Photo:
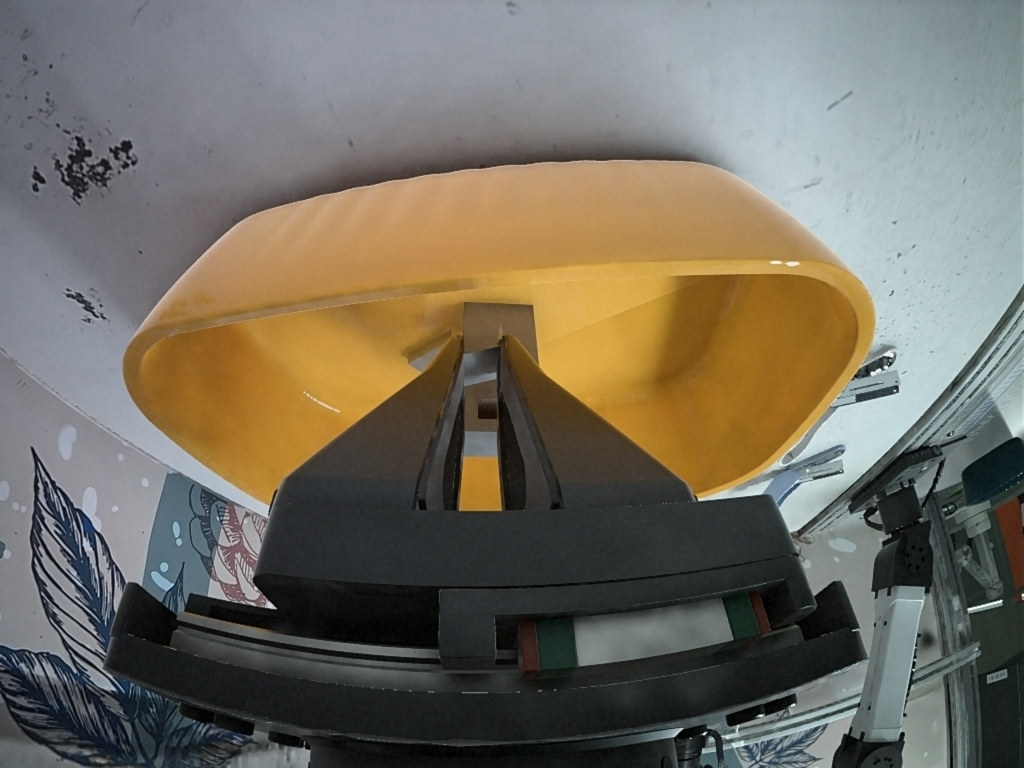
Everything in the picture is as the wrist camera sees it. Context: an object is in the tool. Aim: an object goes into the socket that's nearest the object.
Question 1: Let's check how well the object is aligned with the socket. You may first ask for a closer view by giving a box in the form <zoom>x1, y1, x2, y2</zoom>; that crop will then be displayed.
<zoom>410, 270, 600, 460</zoom>
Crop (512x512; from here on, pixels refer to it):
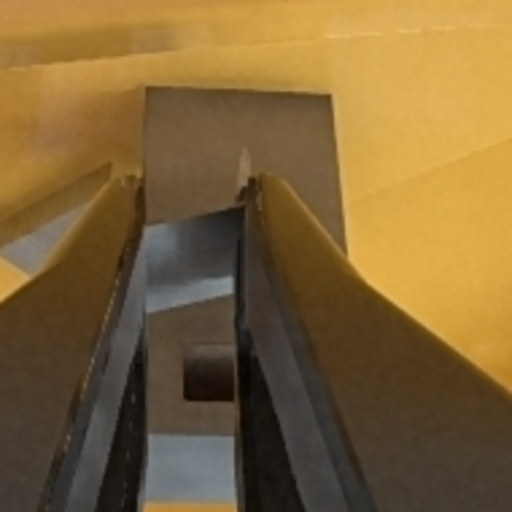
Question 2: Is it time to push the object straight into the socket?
No. Tilt the object's rear end 15.2 degrees away from the viewer, pivoting on its leading end. Roll it 14.7 degrees clockwise, as seen from its rear end. Move the object 8 mm to the right and 4 mm toward the viewer. Then guide it straight in.
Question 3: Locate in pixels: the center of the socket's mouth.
[242, 373]
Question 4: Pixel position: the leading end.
[186, 278]
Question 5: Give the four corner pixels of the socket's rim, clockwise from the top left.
[182, 344], [299, 347], [303, 403], [183, 401]
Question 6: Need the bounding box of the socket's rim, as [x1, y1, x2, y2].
[182, 344, 303, 403]
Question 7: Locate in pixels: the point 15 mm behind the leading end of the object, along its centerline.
[189, 230]
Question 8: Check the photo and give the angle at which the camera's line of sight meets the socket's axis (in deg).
31.1 degrees
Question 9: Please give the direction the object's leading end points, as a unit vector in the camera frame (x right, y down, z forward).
[-0.09, 0.32, 0.94]
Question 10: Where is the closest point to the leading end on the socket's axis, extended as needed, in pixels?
[253, 313]
